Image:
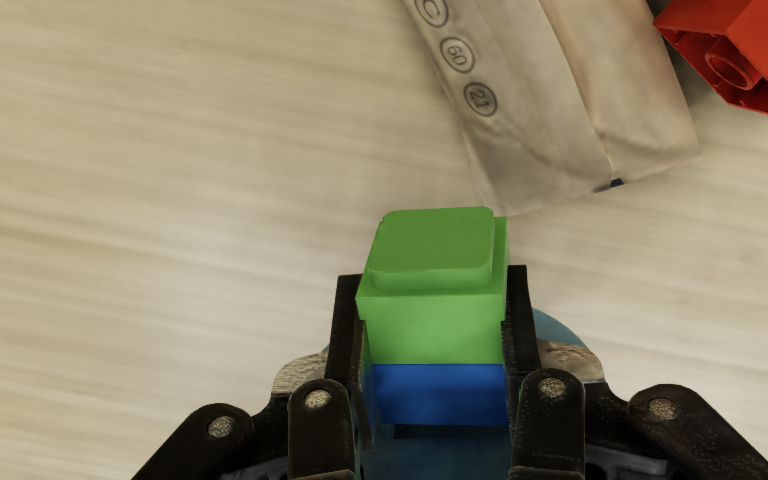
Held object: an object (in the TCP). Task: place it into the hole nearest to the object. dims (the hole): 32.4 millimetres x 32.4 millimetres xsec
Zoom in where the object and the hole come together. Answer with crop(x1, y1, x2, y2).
crop(290, 110, 660, 480)
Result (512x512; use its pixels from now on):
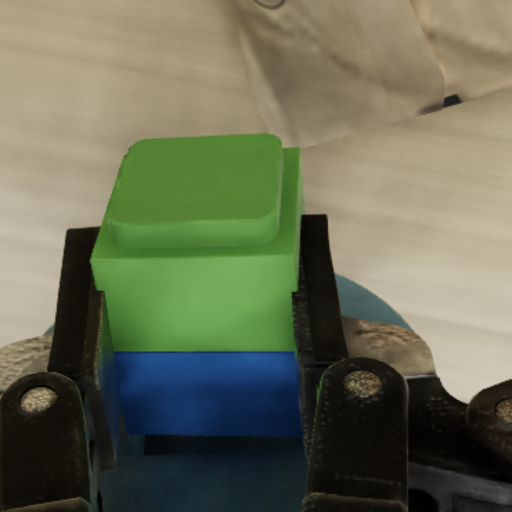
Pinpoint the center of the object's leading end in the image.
[224, 372]
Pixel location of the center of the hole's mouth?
[217, 385]
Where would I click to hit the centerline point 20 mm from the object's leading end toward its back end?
[212, 287]
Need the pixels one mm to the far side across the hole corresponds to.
3.9
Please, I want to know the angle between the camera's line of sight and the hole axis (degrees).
44
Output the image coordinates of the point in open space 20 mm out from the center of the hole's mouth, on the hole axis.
[207, 306]
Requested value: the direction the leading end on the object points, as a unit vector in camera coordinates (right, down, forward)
[0.15, 0.84, 0.52]
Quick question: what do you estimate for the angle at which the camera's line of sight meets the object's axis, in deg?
48
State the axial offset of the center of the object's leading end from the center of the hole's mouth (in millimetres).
4.9
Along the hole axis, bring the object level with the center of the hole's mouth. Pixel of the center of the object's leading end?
[226, 391]
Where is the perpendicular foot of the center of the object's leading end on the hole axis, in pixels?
[214, 367]
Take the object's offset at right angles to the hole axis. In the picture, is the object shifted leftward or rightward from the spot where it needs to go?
It's shifted rightward.
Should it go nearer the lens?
No
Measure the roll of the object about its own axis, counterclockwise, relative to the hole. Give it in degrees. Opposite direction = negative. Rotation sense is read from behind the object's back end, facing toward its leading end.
-4
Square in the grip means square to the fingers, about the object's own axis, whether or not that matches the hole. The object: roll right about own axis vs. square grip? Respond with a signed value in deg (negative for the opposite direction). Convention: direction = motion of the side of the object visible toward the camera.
-6
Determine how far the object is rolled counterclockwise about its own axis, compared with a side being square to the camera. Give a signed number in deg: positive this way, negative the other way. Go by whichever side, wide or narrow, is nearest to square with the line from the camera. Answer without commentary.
-10
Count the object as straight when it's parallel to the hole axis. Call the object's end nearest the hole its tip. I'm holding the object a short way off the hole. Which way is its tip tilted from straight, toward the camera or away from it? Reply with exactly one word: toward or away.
toward
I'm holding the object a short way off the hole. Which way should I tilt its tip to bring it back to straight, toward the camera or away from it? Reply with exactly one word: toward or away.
away
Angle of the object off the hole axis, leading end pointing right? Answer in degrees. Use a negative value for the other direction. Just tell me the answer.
+1
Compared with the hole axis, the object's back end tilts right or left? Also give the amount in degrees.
1° left
